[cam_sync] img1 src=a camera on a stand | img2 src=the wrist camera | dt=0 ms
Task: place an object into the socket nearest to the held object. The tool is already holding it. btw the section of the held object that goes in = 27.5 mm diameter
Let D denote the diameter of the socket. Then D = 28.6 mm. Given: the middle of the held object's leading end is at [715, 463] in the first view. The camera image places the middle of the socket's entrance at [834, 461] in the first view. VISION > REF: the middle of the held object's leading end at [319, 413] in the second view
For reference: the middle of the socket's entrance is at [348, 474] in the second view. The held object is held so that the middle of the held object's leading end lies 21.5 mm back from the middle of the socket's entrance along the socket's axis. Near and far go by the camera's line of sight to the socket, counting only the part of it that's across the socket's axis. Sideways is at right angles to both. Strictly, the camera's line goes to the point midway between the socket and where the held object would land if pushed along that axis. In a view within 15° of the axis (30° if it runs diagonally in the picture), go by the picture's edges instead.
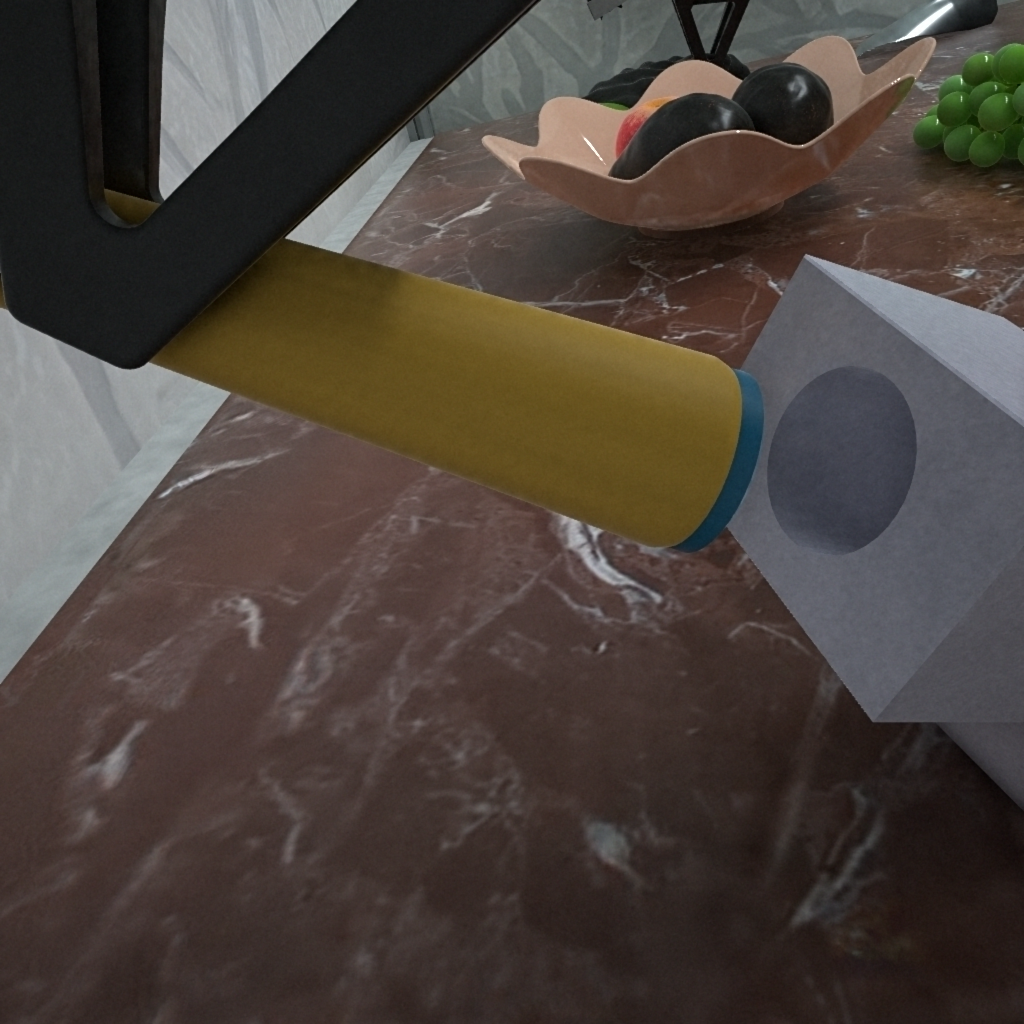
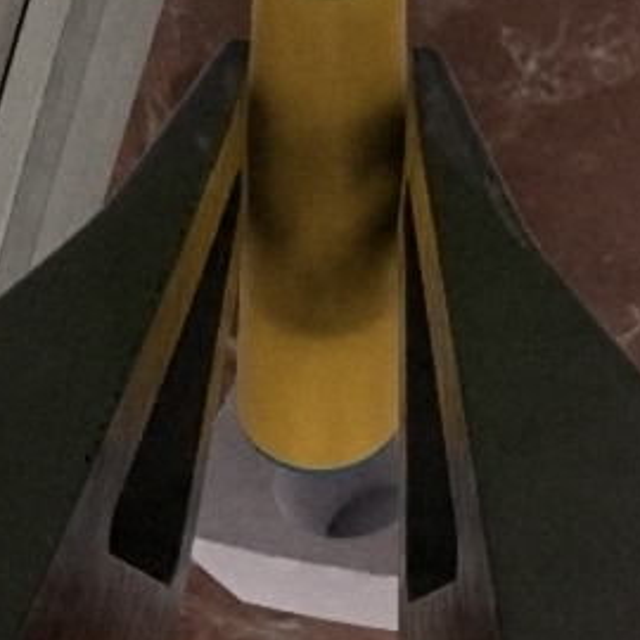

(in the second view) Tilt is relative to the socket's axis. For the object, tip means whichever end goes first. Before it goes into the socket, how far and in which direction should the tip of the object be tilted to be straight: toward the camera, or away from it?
10.4° toward the camera
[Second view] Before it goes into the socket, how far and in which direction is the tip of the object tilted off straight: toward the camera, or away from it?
10.4° away from the camera
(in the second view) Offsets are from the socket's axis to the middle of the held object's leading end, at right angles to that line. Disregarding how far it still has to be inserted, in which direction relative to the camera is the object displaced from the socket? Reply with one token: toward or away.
away
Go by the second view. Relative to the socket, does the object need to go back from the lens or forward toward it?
Forward toward the lens, 3.1 mm.
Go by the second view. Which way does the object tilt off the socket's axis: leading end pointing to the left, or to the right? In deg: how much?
Left, 11.4°
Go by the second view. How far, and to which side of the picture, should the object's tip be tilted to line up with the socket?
11.4° to the right
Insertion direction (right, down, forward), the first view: [0.89, 0.11, 0.45]
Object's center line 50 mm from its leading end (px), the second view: [323, 268]
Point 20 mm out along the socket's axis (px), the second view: [322, 432]
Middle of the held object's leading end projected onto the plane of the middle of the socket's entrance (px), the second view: [348, 460]
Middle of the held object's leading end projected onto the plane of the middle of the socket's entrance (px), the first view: [827, 482]
